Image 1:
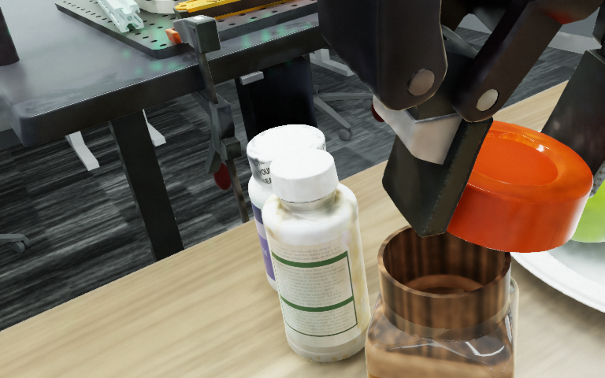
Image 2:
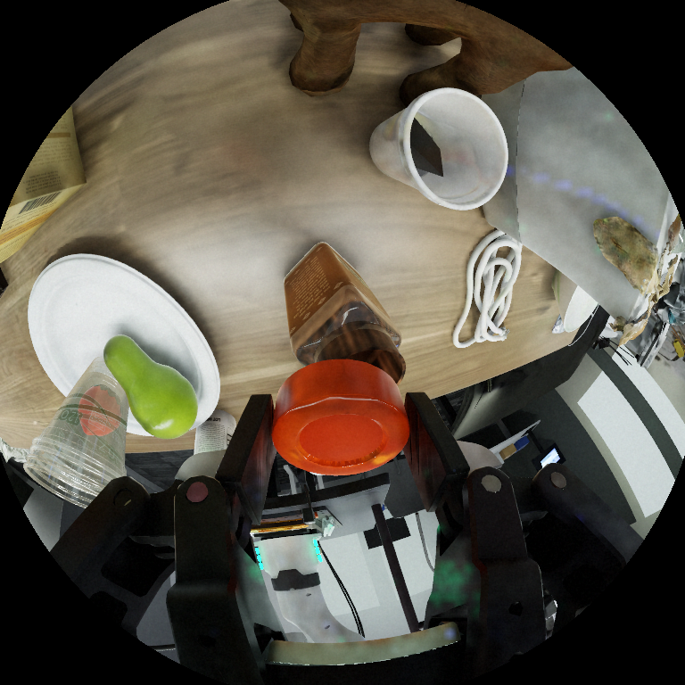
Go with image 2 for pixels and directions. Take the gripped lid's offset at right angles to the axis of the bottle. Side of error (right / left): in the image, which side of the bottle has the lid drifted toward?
Left

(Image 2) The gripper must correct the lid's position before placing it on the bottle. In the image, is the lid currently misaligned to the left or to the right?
To the left

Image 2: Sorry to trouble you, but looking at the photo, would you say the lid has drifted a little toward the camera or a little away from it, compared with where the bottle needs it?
toward

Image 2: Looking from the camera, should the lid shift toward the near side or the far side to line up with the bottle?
Far side

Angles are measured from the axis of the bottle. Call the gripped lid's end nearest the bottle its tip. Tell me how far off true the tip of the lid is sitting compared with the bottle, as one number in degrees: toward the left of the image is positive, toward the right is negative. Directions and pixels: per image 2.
-7.7°

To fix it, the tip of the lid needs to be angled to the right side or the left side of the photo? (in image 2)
It needs to be angled to the left side.

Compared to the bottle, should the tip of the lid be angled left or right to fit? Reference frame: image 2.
Left.

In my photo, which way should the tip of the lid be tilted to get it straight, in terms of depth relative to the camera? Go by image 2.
Toward the camera

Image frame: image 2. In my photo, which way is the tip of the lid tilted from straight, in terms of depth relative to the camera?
Away from the camera

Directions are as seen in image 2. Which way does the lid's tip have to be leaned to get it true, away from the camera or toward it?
Toward
